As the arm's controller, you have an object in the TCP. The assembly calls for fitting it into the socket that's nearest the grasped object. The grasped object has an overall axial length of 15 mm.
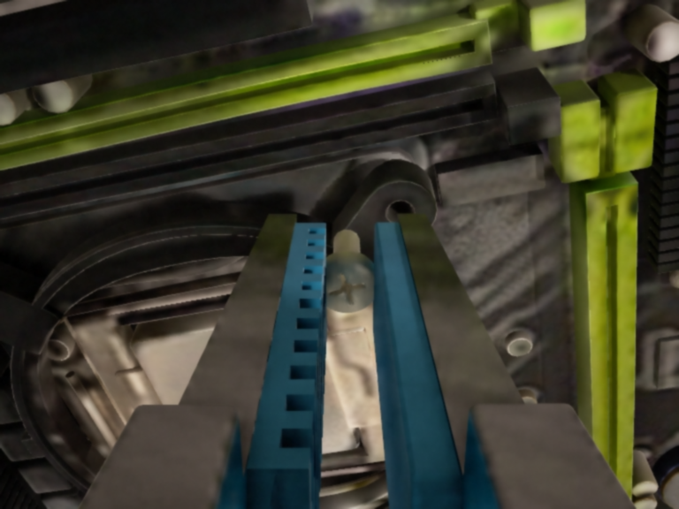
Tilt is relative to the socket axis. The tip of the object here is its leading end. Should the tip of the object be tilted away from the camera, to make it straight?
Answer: No
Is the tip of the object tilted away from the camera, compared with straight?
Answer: Yes
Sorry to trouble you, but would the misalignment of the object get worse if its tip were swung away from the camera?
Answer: Yes
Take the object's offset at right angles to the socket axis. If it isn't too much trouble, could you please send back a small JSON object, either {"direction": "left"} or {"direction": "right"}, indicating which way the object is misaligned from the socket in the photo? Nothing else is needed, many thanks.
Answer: {"direction": "left"}
